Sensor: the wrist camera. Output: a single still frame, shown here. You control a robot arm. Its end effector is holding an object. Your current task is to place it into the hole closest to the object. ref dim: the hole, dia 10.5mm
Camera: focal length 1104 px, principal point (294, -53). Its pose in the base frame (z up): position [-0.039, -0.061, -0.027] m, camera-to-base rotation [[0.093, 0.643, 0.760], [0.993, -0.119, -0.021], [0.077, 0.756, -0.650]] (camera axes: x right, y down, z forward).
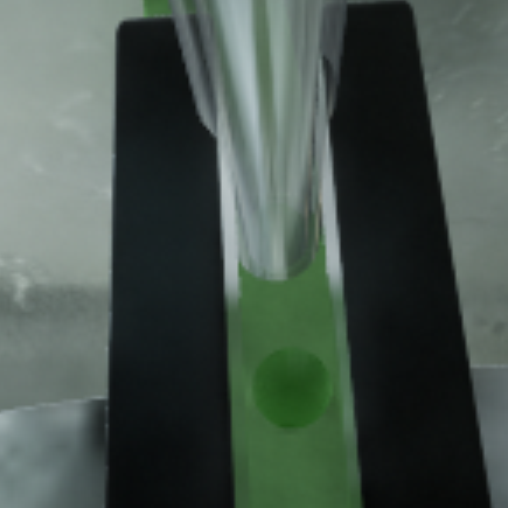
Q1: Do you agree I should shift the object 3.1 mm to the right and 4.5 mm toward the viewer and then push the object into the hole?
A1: No. Tilt the object's back end 15.4° away from the viewer, pivoting on its leading end. Then make that move, and push it straight in.
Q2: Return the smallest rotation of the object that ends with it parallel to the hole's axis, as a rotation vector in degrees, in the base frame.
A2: [-2, -15, -3]
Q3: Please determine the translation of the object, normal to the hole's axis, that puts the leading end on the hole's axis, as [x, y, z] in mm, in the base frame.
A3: [0.3, 2.5, 4.9]
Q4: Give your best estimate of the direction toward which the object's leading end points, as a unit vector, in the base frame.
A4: [0.96, -0.07, -0.26]
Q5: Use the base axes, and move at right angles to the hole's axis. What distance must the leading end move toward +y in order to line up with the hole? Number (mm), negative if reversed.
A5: 2.5
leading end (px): (276, 236)
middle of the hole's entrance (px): (292, 387)
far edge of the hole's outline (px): (294, 347)
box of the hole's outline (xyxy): [252, 347, 331, 428]
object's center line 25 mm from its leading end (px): (272, 182)
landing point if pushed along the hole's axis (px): (271, 351)
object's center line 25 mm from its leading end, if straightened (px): (282, 115)
